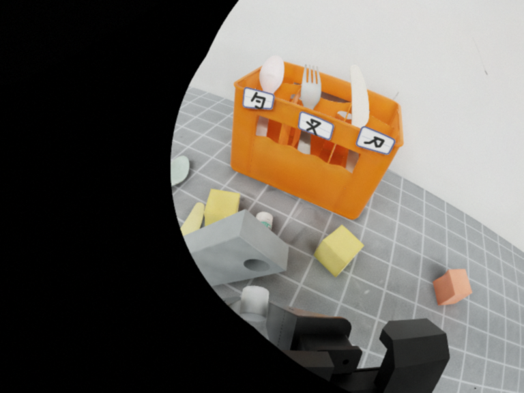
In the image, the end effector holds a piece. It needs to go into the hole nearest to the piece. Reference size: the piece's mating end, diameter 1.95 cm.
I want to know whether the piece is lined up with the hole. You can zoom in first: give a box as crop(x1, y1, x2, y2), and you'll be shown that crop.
crop(210, 220, 310, 320)
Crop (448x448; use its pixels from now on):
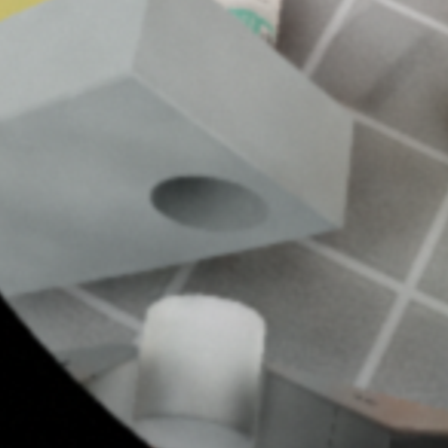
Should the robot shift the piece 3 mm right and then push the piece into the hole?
No. That move goes the wrong way. Swing the piece's tail end 4° away from the camera, pivoting on its leading end. Shift the piece 3 mm left. Then guide it straight in.
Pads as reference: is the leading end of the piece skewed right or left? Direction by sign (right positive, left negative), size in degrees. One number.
+2
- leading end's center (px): (206, 319)
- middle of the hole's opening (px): (209, 205)
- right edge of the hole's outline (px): (269, 214)
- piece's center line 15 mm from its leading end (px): (194, 401)
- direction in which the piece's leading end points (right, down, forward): [0.11, -0.69, 0.72]
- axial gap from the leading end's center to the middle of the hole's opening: 22 mm
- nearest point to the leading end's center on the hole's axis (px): (190, 317)
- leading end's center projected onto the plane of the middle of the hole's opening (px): (224, 207)
